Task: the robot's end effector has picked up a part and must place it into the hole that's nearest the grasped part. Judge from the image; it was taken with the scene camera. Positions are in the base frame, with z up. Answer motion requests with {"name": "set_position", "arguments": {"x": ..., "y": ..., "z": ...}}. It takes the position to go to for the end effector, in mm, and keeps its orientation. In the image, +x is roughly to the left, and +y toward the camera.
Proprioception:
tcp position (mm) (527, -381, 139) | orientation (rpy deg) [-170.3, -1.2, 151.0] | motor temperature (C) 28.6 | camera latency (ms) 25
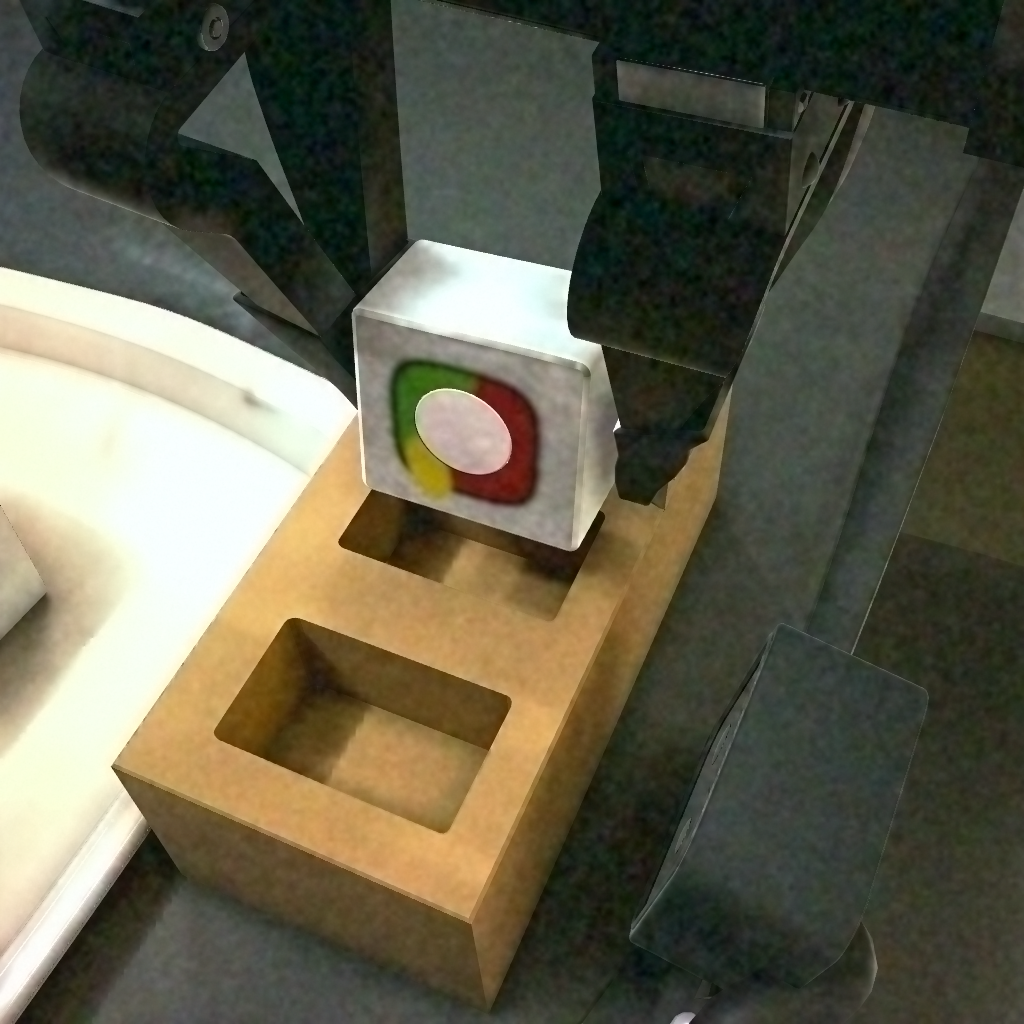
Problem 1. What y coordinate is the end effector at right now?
-381 mm

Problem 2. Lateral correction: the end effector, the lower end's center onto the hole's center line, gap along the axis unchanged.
{"name": "set_position", "arguments": {"x": 531, "y": -380, "z": 139}}
